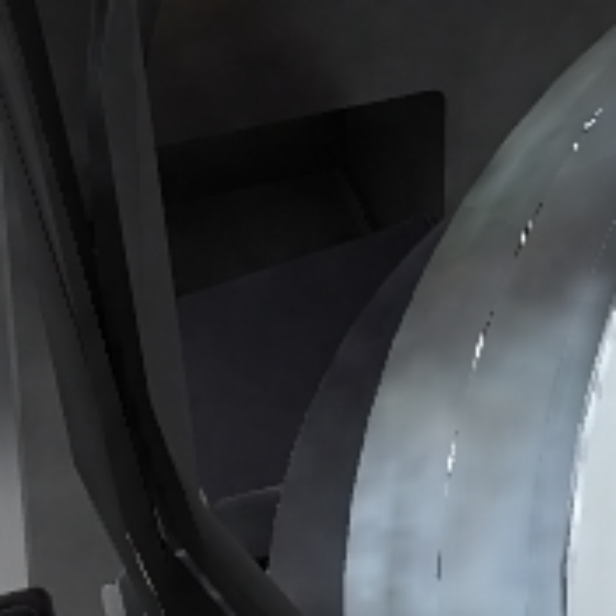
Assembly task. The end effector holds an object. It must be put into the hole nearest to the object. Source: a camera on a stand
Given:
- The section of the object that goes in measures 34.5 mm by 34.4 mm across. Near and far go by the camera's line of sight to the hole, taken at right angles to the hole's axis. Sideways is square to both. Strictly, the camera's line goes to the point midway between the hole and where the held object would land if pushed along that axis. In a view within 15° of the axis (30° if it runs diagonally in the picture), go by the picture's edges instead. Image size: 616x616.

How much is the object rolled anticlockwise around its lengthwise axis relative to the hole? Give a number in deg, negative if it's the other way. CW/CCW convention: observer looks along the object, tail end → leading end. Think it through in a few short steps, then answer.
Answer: Across its leading end, its midline runs from (130, 410) to (446, 306)
Matched to the hole, that would run from (128, 396) to (446, 321)
So it's rolled about 9° anticlockwise
Answer: +9
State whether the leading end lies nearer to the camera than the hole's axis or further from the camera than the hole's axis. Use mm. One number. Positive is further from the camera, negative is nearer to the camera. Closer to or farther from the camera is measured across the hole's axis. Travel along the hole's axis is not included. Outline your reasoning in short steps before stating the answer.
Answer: Leading end at (288, 358), hole at (266, 267)
Gap along the axis ≈ 6.1 mm
Pushed straight in, it lands at (271, 319)
Its miss has a component of 49.6 px further from the camera
Scale that way ≈ 7.02 px/mm
Offset = 49.6 / 7.02 = 7.1 mm
Answer: +7.1
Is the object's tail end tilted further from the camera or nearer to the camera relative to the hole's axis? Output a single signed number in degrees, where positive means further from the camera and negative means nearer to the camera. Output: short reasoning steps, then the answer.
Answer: If it were straight, the object would be seen about 45° from end-on
It's seen about 55° from end-on
Its tail end leans 55 - 45 = 10° further from the camera, so its leading end points nearer to the camera
Answer: +10
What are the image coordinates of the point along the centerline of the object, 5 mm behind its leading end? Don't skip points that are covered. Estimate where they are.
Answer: (303, 396)
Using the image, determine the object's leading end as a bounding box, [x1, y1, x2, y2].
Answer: [107, 206, 458, 501]
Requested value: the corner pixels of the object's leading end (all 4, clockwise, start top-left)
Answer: (107, 314), (433, 206), (458, 400), (151, 501)
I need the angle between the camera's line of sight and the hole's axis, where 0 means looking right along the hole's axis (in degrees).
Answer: 44°
